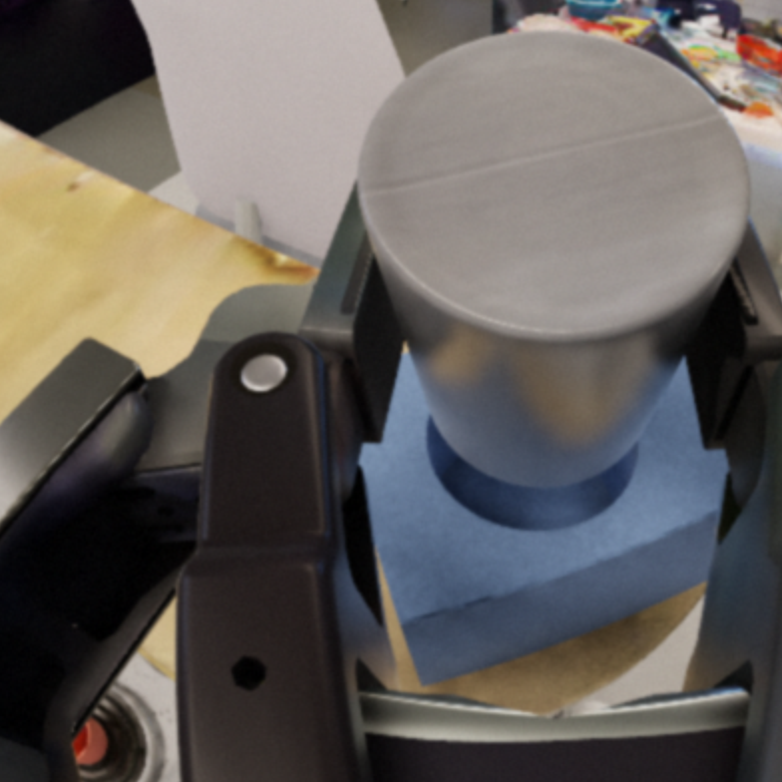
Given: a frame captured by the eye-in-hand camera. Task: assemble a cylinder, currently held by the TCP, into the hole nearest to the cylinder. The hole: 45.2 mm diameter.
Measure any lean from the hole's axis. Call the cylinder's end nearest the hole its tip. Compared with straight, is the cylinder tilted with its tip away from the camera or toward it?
It's tilted with its tip away from the camera.
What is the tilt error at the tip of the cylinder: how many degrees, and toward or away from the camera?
18° away from the camera
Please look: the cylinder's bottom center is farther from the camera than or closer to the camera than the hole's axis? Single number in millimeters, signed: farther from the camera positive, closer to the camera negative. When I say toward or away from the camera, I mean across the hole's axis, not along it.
0.1
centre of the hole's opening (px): (532, 436)
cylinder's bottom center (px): (540, 375)
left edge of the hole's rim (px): (426, 421)
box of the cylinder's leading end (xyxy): [424, 275, 654, 488]
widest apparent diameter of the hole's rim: 213 px
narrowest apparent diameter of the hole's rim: 172 px
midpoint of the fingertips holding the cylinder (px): (546, 207)
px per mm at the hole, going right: 4.8
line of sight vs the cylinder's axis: 22 degrees
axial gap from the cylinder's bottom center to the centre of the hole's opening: 20.2 mm
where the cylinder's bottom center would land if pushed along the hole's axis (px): (532, 435)
